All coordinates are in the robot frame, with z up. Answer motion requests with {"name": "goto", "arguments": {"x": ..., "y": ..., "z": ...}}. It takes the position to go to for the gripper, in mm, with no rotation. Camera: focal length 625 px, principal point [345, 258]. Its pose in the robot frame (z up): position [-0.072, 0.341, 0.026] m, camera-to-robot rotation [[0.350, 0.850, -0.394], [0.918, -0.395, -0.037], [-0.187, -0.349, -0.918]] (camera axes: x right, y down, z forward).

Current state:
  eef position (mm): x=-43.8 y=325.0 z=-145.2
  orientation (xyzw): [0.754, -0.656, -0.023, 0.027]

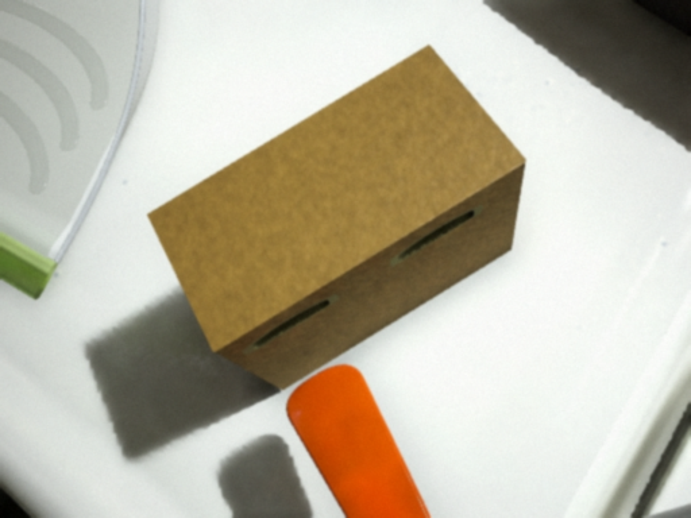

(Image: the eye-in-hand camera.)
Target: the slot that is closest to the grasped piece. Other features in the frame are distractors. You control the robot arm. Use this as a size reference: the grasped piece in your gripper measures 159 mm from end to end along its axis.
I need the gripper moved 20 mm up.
{"name": "goto", "arguments": {"x": -43.8, "y": 325.0, "z": -125.2}}
